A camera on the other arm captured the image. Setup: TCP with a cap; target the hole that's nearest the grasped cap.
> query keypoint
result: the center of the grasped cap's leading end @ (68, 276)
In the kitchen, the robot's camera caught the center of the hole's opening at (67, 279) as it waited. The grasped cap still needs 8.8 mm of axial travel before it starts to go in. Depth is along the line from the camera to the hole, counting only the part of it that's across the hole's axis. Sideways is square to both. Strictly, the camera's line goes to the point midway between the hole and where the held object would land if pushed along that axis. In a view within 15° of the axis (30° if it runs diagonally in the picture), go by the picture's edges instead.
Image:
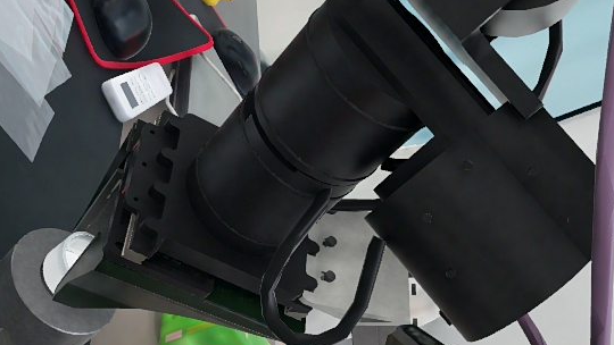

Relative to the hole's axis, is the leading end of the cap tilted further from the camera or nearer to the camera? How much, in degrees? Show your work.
If it were straight, the cap would be seen about 44° from end-on
It's seen about 40° from end-on
Its rear end leans 44 - 40 = 4° nearer to the camera, so its leading end points further from the camera
Answer: 4° further
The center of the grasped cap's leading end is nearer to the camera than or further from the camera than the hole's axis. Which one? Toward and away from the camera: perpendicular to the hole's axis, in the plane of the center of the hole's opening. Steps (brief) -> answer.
Leading end at (68, 276), hole at (67, 279)
Gap along the axis ≈ 8.8 mm
Pushed straight in, it lands at (59, 284)
Its miss has a component of 9.0 px nearer to the camera
Scale that way ≈ 1.39 px/mm
Offset = 9.0 / 1.39 = 6.5 mm
Answer: nearer
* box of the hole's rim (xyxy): [40, 252, 93, 306]
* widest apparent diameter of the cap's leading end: 60 px
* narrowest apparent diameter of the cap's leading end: 46 px
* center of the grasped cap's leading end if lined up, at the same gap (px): (75, 271)
